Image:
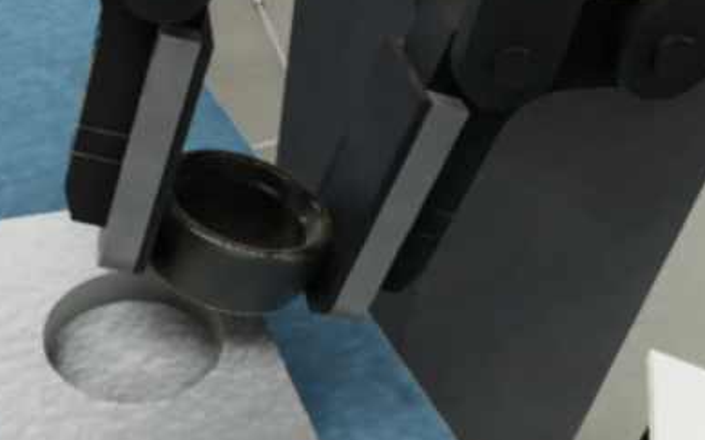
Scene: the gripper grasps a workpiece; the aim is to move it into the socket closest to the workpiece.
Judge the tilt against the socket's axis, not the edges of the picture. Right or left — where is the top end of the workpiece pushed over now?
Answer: It is pushed over to the right.
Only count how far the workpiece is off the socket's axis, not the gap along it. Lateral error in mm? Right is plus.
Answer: 13.4 mm
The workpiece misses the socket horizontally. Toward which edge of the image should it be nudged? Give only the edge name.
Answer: left
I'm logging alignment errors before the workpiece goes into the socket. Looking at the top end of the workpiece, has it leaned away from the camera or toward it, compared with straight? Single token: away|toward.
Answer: away
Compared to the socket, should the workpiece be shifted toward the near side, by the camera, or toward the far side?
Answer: Toward the near side, 8.1 mm.
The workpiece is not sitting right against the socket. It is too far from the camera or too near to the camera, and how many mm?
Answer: Too far from the camera, by 8.1 mm.
